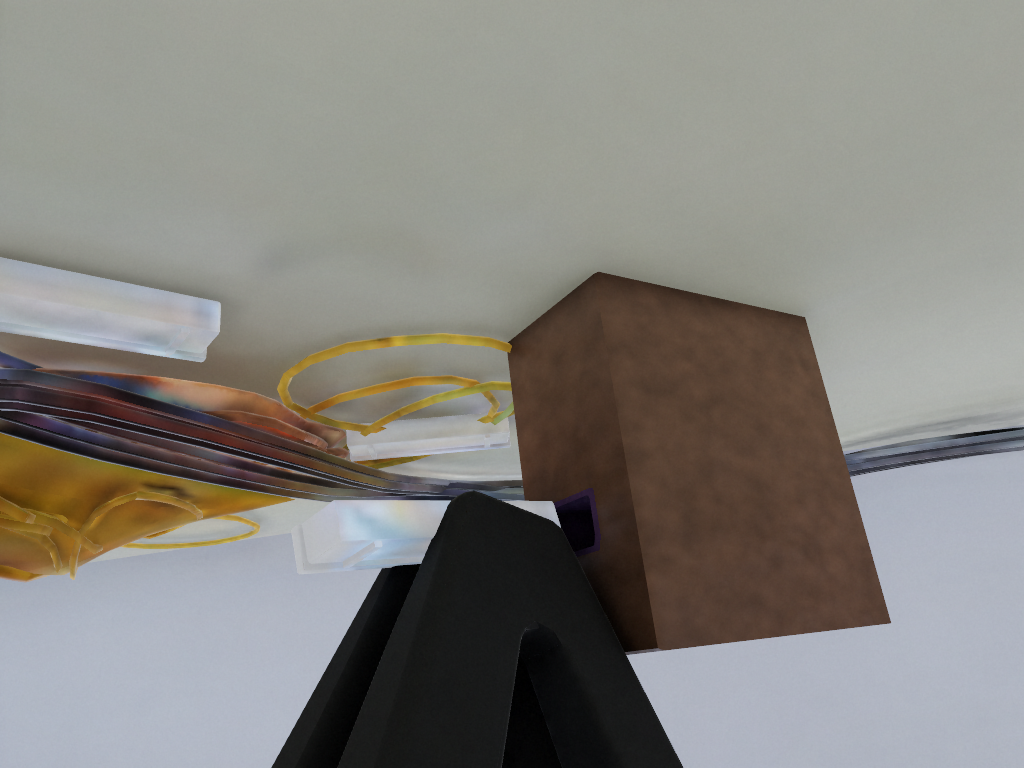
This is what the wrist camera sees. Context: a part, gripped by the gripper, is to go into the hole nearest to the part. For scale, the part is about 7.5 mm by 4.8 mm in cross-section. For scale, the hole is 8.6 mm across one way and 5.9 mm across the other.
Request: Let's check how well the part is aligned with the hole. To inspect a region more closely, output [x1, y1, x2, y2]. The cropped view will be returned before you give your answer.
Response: [180, 340, 590, 750]
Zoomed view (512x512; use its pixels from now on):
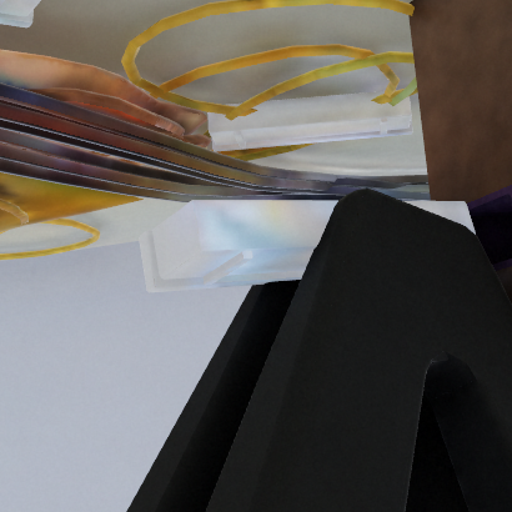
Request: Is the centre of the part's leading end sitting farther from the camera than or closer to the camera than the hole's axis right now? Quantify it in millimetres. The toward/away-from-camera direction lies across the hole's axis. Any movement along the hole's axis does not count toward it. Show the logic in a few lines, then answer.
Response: Leading end at (451, 236), hole at (488, 233)
Gap along the axis ≈ 1.3 mm
Pushed straight in, it lands at (462, 236)
Its miss has a component of 26.6 px farther from the camera
Scale that way ≈ 5.88 px/mm
Offset = 26.6 / 5.88 = 4.5 mm
Answer: farther, 4.5 mm
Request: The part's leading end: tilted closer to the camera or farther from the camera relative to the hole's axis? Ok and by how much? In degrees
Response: farther, 13 degrees
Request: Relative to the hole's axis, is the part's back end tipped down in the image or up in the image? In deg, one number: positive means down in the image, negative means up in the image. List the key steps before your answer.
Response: Leading end at (451, 236)
30 mm back along its center line: (186, 246)
If it were straight, that would be at (150, 238)
The difference has a component of 7.4 px down in the image
At about 12.78 px/mm, that's 7.4 / 12.78 = 0.6 mm
Its back end leans asin(0.6 / 30) = 1° that way, so its leading end points up in the image
Answer: 1
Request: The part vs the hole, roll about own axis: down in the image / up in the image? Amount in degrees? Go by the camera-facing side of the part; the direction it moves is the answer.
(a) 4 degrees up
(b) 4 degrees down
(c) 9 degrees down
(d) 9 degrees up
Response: d
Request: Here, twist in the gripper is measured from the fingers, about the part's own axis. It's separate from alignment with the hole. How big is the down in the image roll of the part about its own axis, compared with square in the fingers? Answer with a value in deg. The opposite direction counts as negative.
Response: 1
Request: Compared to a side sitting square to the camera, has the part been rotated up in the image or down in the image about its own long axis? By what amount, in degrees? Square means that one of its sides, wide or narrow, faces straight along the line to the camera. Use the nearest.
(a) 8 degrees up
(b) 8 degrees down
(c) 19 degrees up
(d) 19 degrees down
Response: c
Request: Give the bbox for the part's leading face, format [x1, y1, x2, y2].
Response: [421, 201, 480, 271]
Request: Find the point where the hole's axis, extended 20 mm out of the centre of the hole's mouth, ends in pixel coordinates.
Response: (298, 234)
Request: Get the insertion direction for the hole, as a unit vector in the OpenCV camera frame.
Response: [0.85, 0.10, 0.51]
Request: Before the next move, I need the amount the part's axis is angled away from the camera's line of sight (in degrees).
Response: 43 degrees
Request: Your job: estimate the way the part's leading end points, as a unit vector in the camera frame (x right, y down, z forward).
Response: [0.71, 0.11, 0.70]
